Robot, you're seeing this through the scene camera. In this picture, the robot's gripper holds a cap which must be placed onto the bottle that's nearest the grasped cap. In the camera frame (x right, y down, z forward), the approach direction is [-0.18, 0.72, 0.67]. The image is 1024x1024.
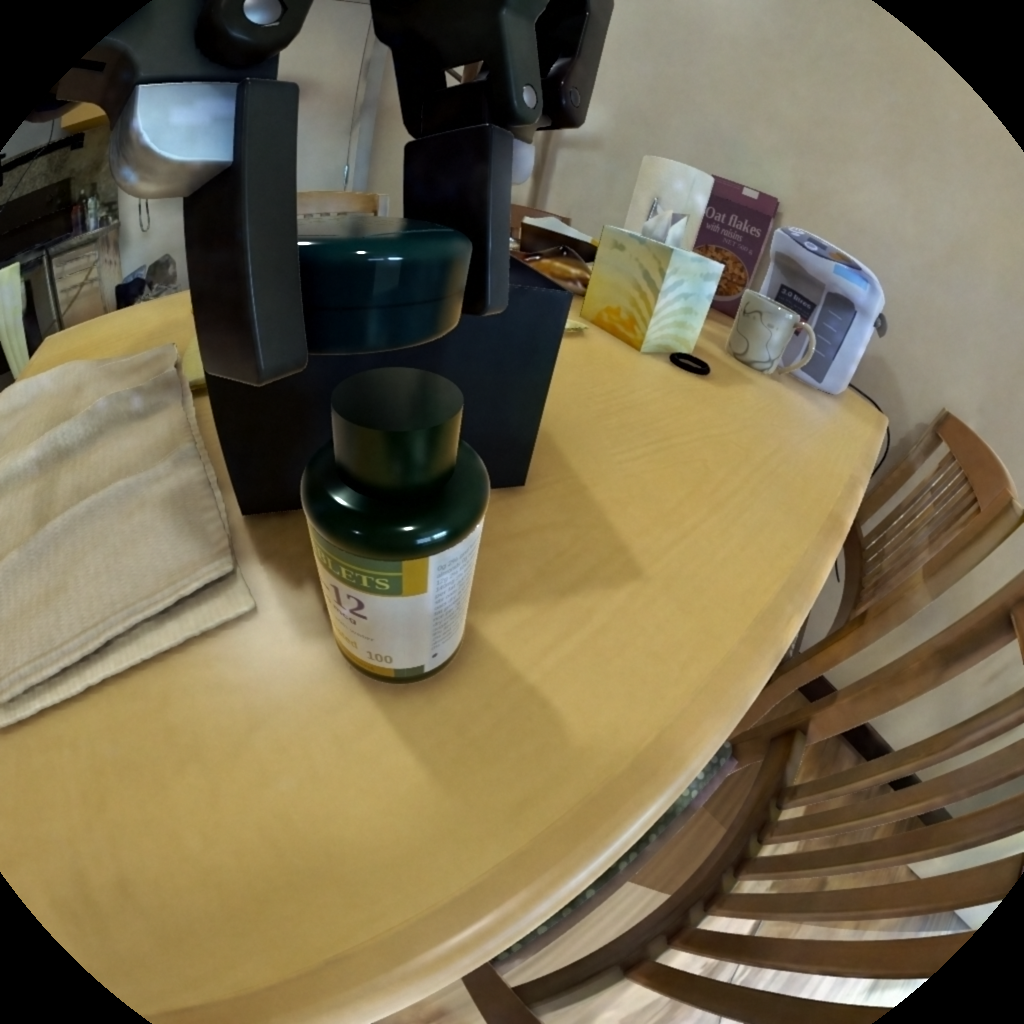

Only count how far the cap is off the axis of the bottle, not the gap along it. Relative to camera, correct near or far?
Far

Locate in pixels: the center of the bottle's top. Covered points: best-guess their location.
[397, 394]

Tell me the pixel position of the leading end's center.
[348, 312]

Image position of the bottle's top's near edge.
[400, 431]

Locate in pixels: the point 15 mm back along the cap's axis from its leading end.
[352, 229]

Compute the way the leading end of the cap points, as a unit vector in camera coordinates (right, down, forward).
[-0.19, 0.72, 0.67]

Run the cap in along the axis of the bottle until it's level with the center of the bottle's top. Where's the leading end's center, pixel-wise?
[349, 426]

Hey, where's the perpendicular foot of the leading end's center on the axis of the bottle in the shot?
[403, 293]

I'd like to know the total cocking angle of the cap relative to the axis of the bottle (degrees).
1°
